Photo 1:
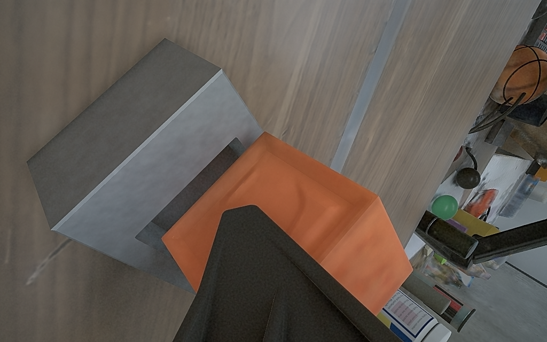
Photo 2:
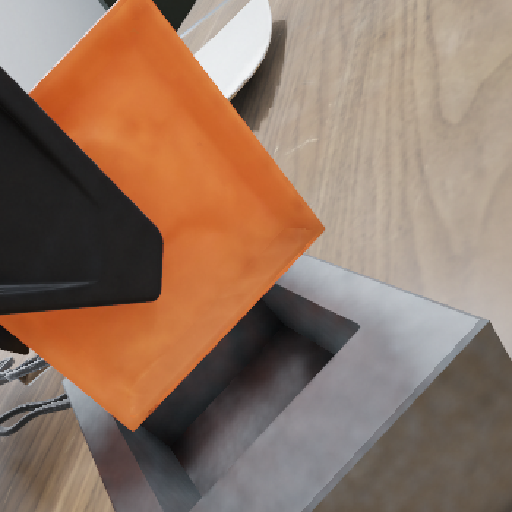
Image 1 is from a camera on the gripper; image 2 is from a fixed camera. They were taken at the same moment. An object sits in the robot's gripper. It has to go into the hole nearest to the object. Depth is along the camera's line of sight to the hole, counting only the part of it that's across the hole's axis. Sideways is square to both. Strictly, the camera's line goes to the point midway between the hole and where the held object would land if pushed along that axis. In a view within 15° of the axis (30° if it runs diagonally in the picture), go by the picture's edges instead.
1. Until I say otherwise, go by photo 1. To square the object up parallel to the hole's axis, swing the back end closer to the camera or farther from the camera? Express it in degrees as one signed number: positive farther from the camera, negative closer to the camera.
6
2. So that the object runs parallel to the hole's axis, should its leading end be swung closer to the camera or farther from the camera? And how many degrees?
Closer, 6°
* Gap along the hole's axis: 1.59 cm
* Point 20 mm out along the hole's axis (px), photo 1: (246, 242)
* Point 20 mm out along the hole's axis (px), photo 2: (154, 320)
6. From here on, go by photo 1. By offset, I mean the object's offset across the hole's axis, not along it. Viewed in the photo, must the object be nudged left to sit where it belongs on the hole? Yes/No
Yes
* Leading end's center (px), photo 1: (250, 217)
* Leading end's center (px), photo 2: (183, 298)
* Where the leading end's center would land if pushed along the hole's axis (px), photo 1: (230, 197)
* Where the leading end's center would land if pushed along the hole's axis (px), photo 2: (221, 336)
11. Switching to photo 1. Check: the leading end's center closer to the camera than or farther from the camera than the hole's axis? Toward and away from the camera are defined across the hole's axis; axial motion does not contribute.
Closer
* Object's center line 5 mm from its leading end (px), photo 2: (169, 284)
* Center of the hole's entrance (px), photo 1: (221, 215)
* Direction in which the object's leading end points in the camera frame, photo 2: [0.67, 0.65, 0.37]
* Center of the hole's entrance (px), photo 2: (206, 367)
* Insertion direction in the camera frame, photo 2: [0.64, 0.61, 0.47]
